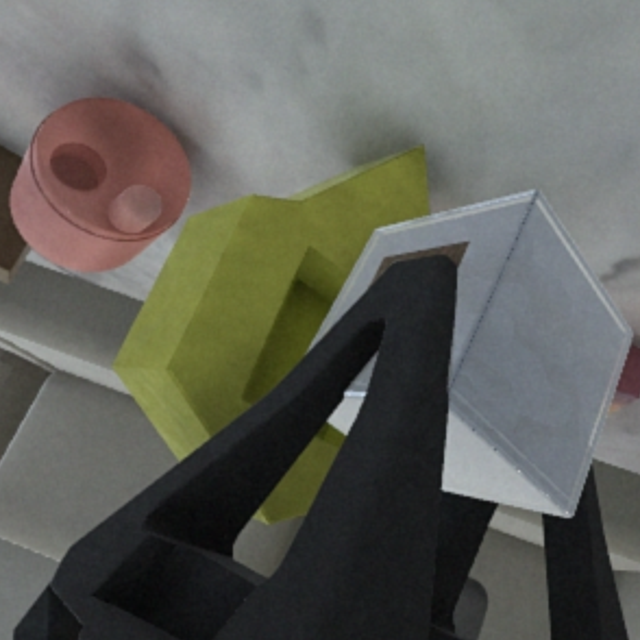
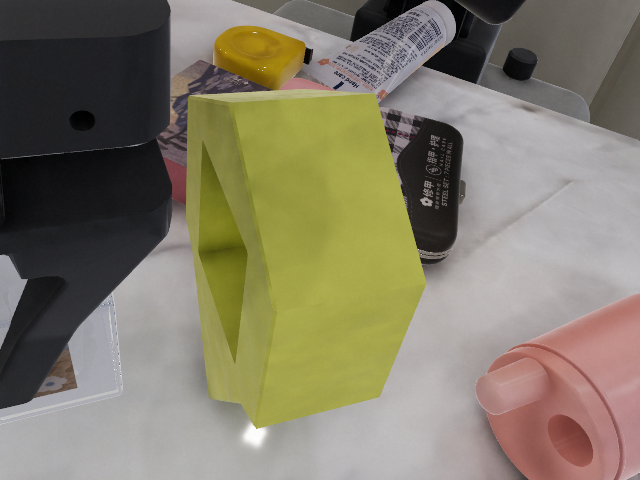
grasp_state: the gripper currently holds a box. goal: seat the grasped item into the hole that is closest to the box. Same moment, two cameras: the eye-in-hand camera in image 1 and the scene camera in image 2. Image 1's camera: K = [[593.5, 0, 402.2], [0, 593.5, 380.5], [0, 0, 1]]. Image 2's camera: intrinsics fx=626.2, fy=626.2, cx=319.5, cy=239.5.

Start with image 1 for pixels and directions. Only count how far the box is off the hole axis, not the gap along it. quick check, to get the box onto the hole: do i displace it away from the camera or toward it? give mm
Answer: away from the camera, 7 mm

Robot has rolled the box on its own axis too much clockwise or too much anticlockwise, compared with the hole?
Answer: clockwise

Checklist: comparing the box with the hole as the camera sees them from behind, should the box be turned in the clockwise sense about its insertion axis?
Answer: No
